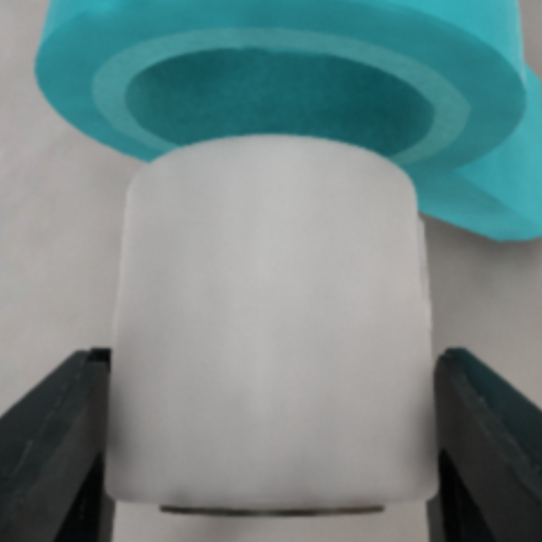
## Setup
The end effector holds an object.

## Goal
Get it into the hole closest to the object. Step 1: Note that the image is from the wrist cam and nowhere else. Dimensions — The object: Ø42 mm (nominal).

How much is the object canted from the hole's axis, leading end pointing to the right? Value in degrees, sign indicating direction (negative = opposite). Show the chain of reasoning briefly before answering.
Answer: Leading end at (271, 199)
30 mm back along its center line: (271, 407)
If it were straight, that would be at (255, 408)
The difference has a component of 15.9 px to the right
At about 7.52 px/mm, that's 15.9 / 7.52 = 2.1 mm
Its back end leans asin(2.1 / 30) = 4° that way, so its leading end points to the left
So: -4

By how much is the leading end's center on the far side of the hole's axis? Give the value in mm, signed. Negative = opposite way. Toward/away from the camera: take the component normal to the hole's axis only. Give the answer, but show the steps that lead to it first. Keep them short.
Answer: Leading end at (271, 199), hole at (278, 119)
Gap along the axis ≈ 11.6 mm
Pushed straight in, it lands at (277, 125)
Its miss has a component of 6.2 px further from the camera
Scale that way ≈ 2.46 px/mm
Offset = 6.2 / 2.46 = 2.5 mm
So: 2.5

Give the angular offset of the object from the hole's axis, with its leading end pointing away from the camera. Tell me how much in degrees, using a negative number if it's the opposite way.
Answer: 8
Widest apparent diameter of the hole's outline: 311 px
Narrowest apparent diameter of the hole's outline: 119 px
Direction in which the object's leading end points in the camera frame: [0.00, -0.85, 0.53]
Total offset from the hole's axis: 2.5 mm
